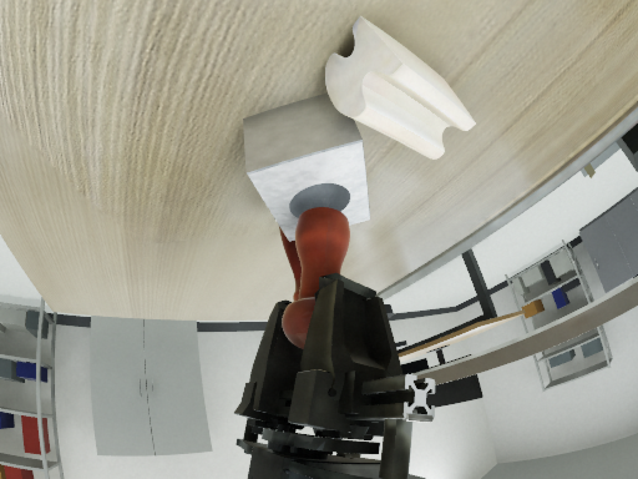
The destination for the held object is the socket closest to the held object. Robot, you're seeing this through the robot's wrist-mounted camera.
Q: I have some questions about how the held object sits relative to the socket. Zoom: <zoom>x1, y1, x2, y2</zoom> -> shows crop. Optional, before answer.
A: <zoom>230, 140, 370, 280</zoom>
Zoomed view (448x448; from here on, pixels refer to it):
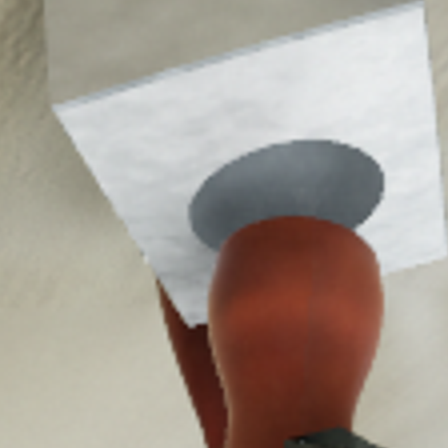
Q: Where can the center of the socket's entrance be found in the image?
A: (287, 203)
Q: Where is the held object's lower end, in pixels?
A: (297, 264)
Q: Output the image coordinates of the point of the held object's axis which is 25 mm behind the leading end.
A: (290, 423)
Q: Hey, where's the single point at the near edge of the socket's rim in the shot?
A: (273, 144)
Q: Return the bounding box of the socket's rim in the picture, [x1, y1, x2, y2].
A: [188, 139, 384, 259]
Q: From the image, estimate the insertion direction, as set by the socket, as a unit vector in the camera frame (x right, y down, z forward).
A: [-0.20, -0.86, 0.47]
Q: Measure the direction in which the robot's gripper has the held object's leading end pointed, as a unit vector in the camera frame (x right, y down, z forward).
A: [0.04, -0.84, 0.54]
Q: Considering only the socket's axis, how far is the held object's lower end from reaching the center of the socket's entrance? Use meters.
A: 0.0042 m
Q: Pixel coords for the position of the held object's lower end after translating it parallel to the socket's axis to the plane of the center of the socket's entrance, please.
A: (291, 240)
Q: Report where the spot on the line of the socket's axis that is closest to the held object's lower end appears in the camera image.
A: (294, 229)
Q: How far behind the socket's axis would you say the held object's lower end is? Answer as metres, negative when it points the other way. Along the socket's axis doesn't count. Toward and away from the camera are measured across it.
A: 0.0092
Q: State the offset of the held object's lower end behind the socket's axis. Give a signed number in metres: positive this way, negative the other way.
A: 0.0092
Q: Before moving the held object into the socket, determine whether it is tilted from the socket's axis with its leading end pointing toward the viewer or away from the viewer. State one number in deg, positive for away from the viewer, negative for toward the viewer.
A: 6
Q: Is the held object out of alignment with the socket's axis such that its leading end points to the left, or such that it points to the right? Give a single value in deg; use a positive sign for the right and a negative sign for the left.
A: 13
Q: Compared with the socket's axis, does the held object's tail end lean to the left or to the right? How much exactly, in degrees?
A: left, 13°
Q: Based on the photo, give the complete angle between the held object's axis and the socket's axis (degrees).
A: 14°
